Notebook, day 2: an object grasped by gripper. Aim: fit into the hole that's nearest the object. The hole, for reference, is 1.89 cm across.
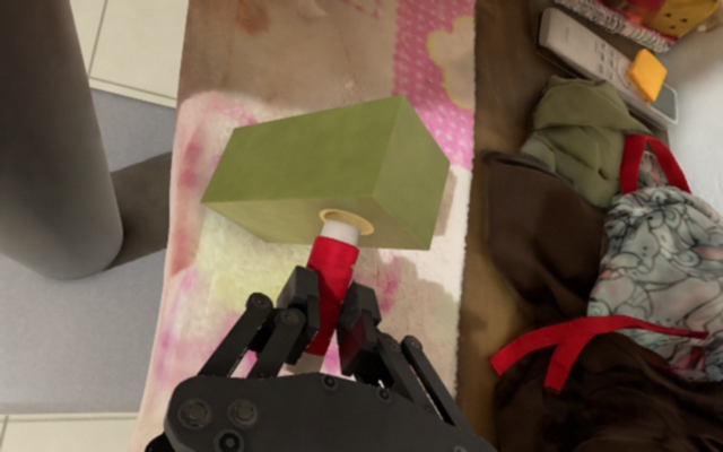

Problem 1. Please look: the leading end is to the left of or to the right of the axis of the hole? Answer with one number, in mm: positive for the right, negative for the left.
-0.8
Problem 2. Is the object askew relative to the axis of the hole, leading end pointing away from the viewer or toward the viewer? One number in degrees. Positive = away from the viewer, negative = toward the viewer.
-11
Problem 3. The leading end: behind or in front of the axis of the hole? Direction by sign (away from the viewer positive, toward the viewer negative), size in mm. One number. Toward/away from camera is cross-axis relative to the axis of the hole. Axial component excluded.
-1.7
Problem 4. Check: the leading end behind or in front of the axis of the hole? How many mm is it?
in front, 1.7 mm
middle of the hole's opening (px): [346, 222]
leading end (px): [343, 225]
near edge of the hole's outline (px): [349, 214]
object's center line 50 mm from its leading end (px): [303, 351]
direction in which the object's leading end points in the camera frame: [0.29, -0.94, 0.16]
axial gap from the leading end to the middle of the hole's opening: 2.2 mm
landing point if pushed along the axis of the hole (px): [345, 220]
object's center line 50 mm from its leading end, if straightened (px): [302, 352]
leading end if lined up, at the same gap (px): [344, 227]
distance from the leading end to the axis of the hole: 1.9 mm
